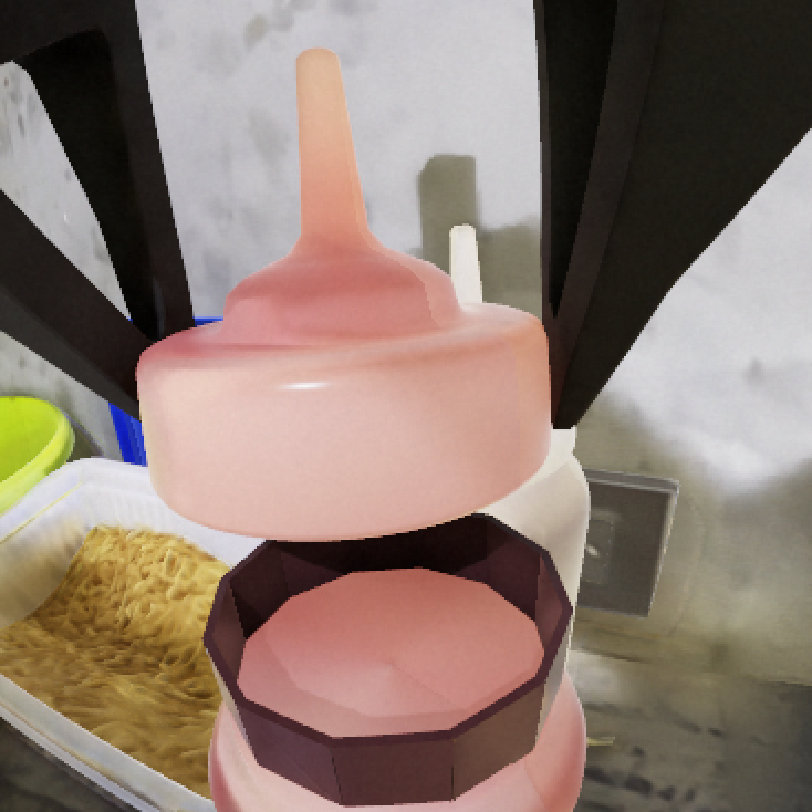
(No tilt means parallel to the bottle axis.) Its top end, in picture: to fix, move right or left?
left
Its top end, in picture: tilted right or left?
right
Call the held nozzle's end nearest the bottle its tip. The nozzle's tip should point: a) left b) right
b
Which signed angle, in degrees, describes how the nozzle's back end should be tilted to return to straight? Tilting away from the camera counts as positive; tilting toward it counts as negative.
-8°
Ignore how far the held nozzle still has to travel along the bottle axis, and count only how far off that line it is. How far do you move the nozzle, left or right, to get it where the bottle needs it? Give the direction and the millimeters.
2.2 mm right
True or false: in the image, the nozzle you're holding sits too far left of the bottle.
True
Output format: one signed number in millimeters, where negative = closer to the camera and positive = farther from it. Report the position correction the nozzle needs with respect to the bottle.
-11.5
